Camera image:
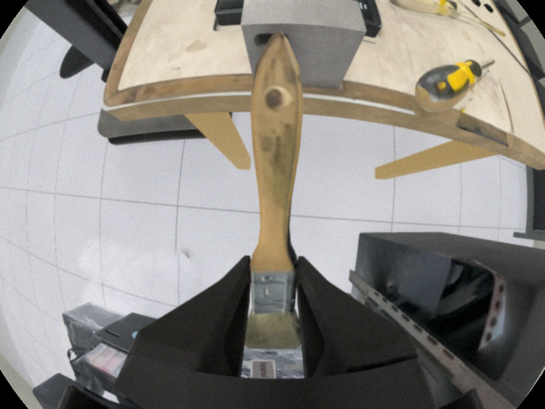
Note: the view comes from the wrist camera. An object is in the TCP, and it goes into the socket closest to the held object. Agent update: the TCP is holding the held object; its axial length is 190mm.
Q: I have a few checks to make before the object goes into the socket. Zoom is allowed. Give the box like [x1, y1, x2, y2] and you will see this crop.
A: [170, 0, 340, 170]
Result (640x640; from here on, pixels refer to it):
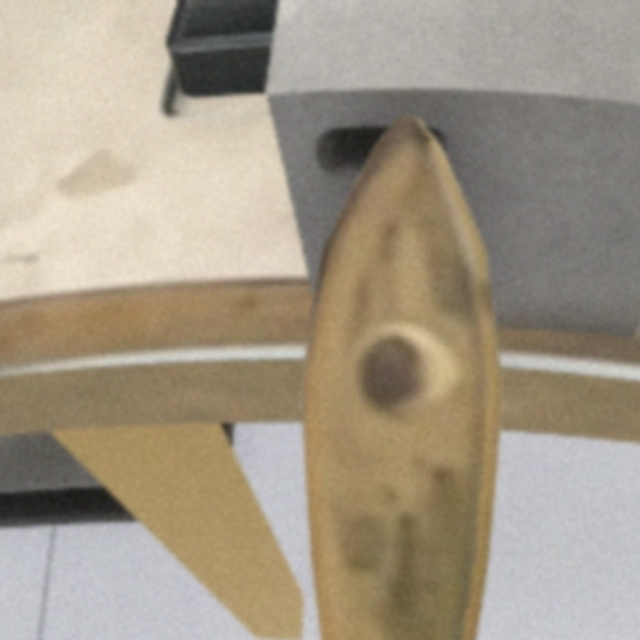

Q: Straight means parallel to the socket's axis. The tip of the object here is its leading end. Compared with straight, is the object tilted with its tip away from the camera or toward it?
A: It's tilted with its tip toward the camera.

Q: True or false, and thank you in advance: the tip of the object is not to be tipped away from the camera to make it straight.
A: False

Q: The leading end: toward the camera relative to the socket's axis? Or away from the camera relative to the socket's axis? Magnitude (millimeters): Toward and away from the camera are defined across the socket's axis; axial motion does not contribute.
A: toward, 8 mm

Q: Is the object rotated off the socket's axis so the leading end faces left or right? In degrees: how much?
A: 0°
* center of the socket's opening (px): (381,151)
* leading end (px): (407,122)
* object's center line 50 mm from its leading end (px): (402,521)
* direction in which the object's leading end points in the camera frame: [0.01, -0.95, -0.31]
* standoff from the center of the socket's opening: 2 mm
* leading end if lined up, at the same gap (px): (381,163)
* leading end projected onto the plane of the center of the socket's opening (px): (407,110)
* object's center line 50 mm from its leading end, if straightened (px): (403,498)
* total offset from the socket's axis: 9 mm
